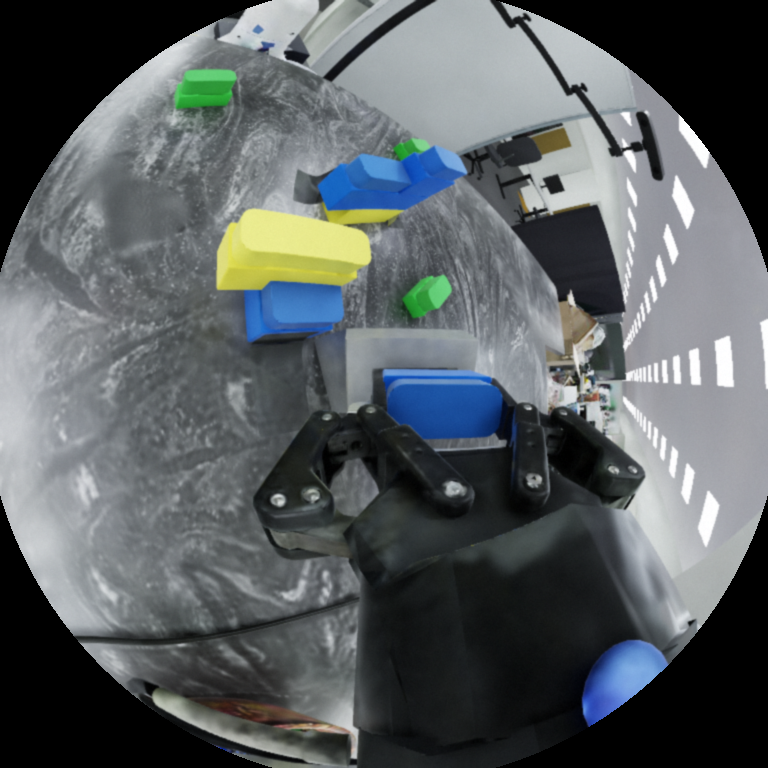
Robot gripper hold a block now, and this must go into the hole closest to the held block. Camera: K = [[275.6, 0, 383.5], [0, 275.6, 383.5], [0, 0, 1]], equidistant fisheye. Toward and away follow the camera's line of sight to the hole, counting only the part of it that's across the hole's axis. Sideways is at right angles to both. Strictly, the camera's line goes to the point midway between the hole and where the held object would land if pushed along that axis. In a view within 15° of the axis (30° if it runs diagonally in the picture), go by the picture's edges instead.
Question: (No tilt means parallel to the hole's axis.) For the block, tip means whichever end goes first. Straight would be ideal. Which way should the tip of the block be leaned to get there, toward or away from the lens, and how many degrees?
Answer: Toward the lens, 15°
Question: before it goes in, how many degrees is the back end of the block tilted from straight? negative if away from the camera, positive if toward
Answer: +15°
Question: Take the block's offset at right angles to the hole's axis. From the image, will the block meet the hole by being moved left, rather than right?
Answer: Yes
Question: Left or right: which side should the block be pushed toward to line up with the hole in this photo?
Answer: left
